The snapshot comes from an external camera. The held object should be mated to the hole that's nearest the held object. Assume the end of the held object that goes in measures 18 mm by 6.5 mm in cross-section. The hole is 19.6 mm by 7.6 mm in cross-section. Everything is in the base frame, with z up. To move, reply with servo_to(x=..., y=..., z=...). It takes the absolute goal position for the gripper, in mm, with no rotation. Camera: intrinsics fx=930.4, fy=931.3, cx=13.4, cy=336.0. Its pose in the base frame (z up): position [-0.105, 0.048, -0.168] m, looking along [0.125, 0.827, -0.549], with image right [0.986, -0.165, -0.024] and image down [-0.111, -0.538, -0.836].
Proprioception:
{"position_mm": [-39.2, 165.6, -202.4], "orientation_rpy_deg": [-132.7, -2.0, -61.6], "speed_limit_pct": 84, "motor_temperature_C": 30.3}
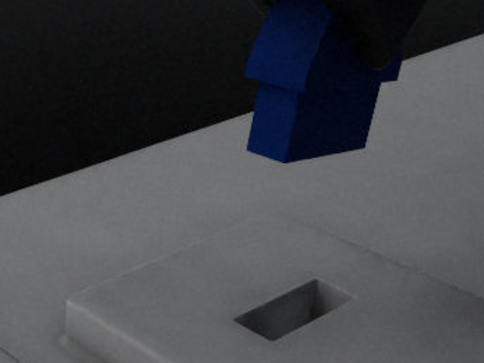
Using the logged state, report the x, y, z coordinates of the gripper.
[-39.2, 165.6, -202.4]

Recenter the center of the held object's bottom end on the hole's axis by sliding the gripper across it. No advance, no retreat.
servo_to(x=-37.9, y=163.8, z=-202.4)
